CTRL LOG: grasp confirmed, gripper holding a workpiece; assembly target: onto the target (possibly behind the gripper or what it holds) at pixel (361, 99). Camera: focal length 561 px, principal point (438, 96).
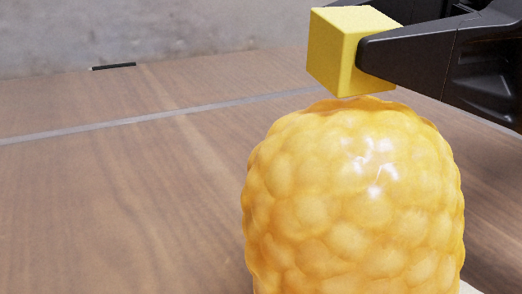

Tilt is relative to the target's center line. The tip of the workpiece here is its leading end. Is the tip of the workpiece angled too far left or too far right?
Too far left

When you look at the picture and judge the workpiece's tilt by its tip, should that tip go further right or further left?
The tip should go further right.

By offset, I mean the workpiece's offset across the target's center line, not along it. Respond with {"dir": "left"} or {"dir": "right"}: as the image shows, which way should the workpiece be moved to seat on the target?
{"dir": "right"}

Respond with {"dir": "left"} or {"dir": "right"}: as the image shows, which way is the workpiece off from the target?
{"dir": "left"}

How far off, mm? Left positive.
3.7 mm

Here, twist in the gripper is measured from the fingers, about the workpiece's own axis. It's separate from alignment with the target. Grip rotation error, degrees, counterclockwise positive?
-5°

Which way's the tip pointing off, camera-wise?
Away from the camera.

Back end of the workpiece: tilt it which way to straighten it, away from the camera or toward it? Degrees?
Away from the camera, 9°

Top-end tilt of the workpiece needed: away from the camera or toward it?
The top end needs tilting 9° away from the camera.
